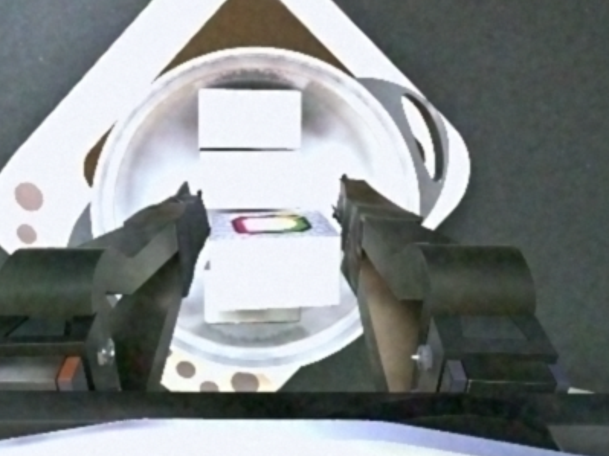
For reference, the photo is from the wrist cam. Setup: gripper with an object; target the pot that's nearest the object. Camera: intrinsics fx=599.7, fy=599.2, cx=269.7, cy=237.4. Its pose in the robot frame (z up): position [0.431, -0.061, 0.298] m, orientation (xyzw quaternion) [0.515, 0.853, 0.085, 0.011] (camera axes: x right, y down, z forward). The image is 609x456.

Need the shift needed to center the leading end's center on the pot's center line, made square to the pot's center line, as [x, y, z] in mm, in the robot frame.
[-5.9, -6.3, 0.0]
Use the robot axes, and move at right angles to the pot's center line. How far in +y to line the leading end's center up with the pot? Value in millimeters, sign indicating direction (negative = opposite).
-6.3
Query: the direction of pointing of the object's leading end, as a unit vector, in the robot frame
[-0.07, -0.06, -1.00]
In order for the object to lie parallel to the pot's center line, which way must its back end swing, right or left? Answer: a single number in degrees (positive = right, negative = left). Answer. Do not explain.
-1
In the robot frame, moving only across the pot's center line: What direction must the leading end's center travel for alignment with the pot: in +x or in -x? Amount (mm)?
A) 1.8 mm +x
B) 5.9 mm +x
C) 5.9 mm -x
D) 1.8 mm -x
C
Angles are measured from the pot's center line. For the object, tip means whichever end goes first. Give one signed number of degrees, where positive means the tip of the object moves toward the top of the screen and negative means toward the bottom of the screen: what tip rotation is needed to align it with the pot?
-5
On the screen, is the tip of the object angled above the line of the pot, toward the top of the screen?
Yes
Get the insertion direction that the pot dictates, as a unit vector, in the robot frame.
[0.00, 0.00, -1.00]
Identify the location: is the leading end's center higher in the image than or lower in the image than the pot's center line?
Lower
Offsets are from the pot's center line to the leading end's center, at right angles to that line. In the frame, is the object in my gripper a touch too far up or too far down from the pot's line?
down
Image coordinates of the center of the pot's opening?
(258, 216)
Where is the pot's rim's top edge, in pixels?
(257, 51)
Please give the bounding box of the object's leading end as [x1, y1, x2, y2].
[212, 210, 320, 273]
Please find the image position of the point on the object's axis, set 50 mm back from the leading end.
(283, 289)
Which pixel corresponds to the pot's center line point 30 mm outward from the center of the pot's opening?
(263, 228)
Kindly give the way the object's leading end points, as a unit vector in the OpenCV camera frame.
[-0.09, -0.24, 0.97]
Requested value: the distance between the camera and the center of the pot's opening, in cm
20.9 cm
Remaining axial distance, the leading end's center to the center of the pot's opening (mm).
Unclear when looking along the axis: about 0 to 15 mm. A look from the side would settle it.
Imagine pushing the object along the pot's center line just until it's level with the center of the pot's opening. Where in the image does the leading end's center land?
(266, 239)
